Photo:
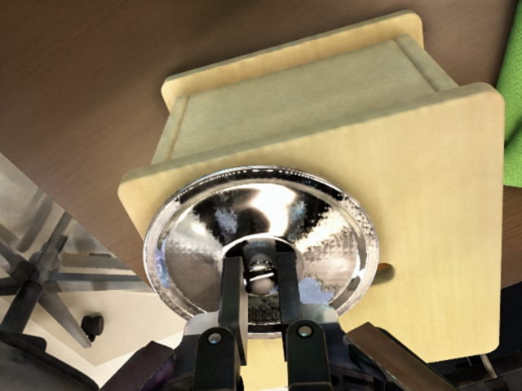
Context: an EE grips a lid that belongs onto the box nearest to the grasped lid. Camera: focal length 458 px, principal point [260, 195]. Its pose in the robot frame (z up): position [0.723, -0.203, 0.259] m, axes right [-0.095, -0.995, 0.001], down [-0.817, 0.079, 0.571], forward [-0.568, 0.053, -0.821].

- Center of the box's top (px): [333, 280]
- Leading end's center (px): [261, 261]
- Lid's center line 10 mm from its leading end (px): [261, 279]
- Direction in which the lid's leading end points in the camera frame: [-0.01, -0.58, 0.81]
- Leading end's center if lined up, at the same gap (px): [335, 293]
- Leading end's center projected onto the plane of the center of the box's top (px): [261, 249]
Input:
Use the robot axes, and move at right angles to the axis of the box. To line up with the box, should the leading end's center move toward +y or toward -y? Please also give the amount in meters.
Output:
0.031 m -y
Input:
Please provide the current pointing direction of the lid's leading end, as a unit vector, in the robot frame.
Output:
[0.02, 0.01, -1.00]
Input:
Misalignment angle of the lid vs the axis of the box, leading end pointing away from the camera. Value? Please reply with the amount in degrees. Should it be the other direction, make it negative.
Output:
-1
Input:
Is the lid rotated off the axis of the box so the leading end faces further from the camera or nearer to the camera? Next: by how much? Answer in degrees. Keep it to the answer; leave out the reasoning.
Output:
1° nearer
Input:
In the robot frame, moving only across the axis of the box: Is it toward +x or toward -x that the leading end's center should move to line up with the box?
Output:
-x
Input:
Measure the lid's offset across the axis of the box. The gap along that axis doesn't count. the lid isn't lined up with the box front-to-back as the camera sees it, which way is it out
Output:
forward, toward the camera
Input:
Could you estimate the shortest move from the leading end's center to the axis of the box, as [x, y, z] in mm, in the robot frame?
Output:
[-21.9, -31.0, 0.0]
